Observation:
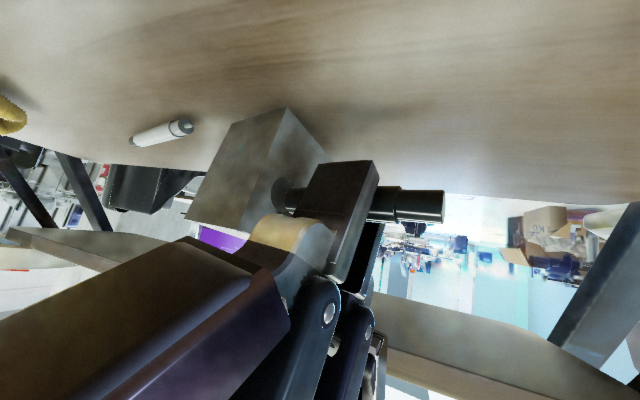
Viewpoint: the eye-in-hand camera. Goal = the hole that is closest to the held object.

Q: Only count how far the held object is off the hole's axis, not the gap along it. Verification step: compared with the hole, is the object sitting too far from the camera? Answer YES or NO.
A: NO
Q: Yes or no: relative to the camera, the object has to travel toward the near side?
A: No
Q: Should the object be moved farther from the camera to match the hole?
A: Yes
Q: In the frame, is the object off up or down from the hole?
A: down
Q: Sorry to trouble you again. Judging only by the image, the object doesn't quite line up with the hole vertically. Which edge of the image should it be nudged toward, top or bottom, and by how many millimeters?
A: Top, 3 mm
